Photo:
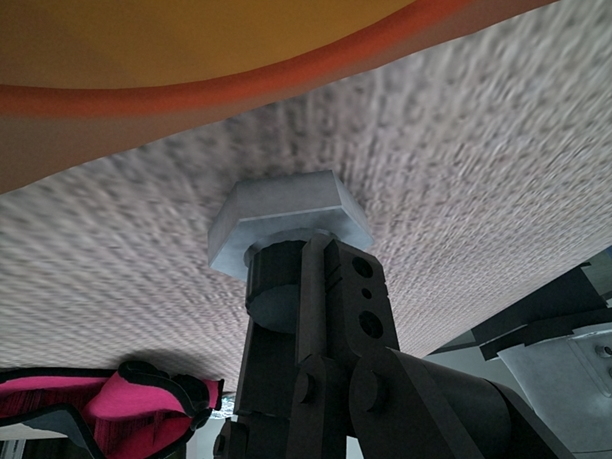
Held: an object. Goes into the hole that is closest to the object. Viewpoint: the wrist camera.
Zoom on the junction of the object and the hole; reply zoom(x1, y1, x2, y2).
zoom(180, 160, 370, 350)
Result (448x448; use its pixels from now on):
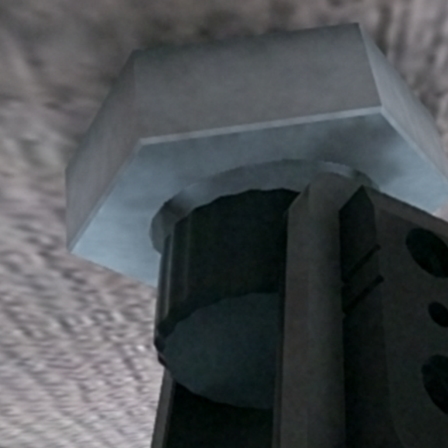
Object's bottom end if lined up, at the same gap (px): (274, 262)
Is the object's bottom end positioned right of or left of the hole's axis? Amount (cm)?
Left, 0.05 cm
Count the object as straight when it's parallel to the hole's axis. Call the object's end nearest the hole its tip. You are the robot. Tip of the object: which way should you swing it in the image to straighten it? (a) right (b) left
b
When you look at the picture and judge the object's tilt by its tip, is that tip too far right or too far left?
The tip is too far right.
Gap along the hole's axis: 0.63 cm
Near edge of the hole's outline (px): (257, 162)
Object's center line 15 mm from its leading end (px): (273, 355)
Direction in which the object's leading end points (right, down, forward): [-0.04, -0.70, 0.71]
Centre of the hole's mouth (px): (267, 223)
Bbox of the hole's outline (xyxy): [148, 159, 383, 273]
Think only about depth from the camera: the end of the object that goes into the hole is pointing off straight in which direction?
Away from the camera
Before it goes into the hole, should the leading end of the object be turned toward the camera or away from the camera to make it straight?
toward
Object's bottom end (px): (271, 263)
